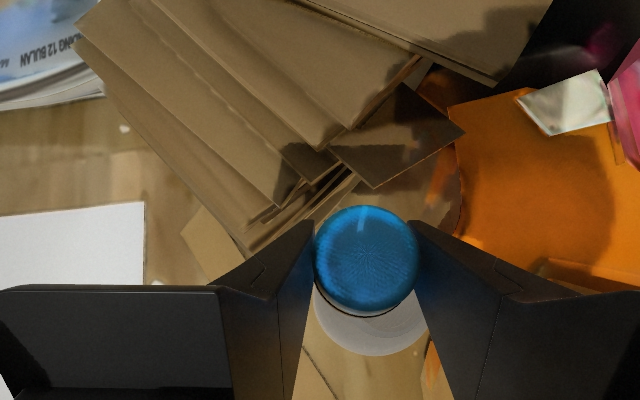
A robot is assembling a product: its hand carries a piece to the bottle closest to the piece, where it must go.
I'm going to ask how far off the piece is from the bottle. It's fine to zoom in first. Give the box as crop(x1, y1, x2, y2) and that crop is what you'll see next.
crop(200, 130, 450, 380)
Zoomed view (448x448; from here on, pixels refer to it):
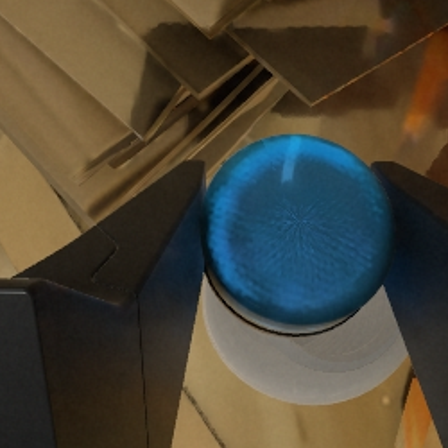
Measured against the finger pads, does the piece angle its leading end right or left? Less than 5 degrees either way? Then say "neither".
neither
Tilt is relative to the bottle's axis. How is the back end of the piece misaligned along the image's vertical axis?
Tilted up
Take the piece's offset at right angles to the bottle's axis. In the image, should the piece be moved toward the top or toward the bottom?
Bottom
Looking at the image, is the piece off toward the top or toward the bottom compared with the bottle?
It's off toward the top of the image.
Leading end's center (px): (288, 245)
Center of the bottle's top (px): (337, 294)
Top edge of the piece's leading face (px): (283, 162)
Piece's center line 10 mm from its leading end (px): (294, 230)
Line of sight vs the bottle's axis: 11 degrees
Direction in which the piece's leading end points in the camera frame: [0.00, 0.42, 0.91]
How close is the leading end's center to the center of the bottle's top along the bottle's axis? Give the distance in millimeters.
Hard to tell from nearly end-on: probably 10 to 24 mm. A look from the side would help.
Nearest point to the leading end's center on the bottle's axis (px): (353, 299)
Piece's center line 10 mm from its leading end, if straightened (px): (294, 243)
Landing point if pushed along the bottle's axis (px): (280, 247)
